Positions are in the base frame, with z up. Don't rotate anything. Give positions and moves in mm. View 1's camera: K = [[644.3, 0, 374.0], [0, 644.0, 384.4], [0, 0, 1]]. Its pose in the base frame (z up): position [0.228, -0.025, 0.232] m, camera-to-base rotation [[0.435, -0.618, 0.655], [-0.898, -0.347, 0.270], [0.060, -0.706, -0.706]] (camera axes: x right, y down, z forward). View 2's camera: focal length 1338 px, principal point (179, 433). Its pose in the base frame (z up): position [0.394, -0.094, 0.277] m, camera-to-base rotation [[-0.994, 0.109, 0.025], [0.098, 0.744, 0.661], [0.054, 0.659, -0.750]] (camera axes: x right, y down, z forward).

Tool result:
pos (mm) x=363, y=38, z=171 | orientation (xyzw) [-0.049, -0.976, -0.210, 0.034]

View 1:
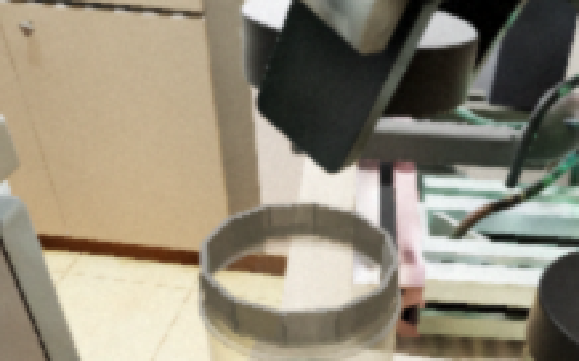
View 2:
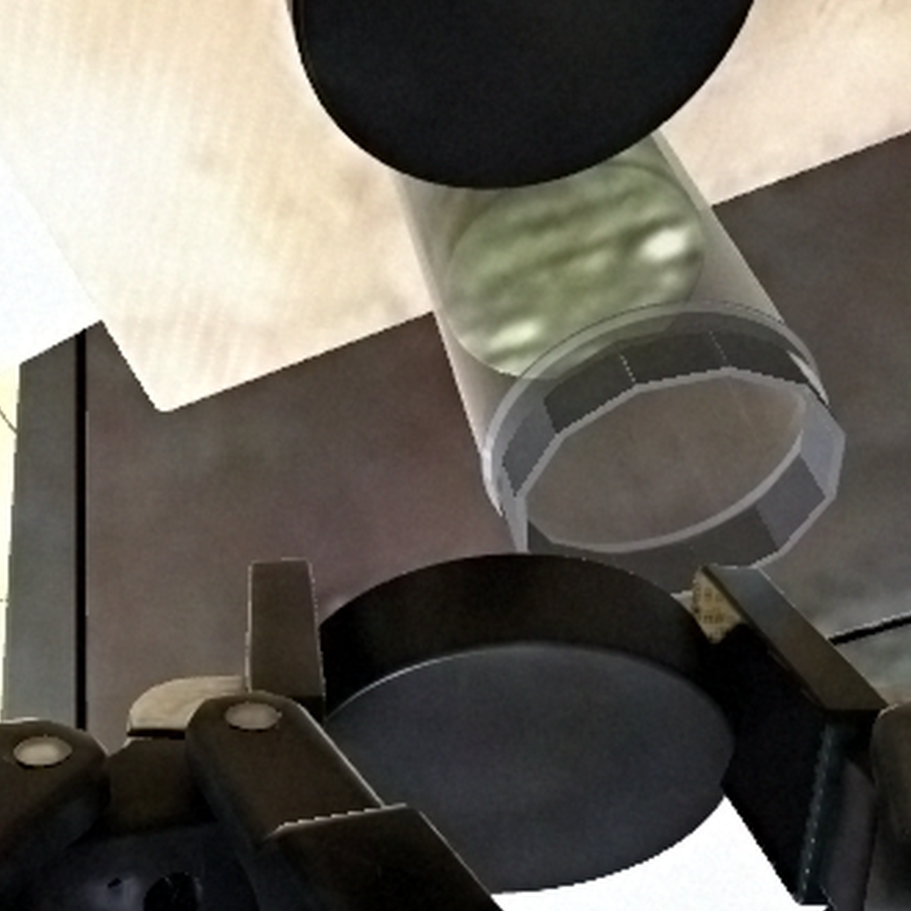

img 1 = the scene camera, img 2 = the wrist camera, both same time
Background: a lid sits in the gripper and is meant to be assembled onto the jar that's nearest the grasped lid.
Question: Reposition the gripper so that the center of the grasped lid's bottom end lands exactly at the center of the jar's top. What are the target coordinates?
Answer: x=333, y=35, z=144
